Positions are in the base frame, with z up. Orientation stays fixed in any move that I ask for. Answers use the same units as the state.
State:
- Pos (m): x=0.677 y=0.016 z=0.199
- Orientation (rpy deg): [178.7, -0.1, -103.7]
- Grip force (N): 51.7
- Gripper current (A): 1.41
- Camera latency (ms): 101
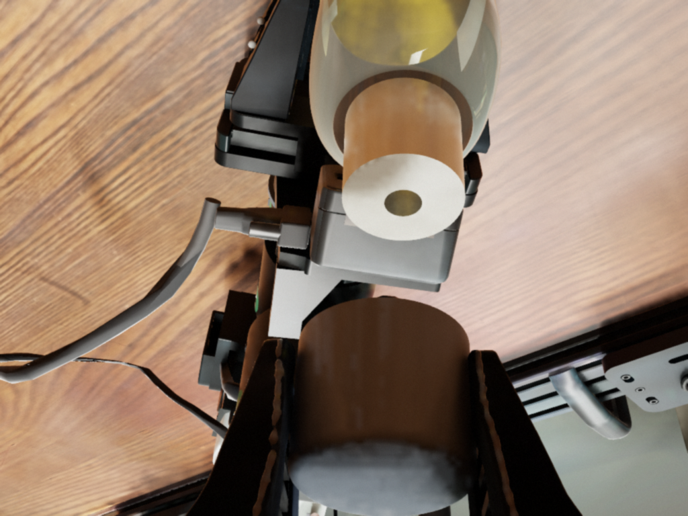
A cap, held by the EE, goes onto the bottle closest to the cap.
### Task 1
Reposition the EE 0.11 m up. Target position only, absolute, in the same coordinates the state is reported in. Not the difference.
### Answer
x=0.677 y=0.016 z=0.309
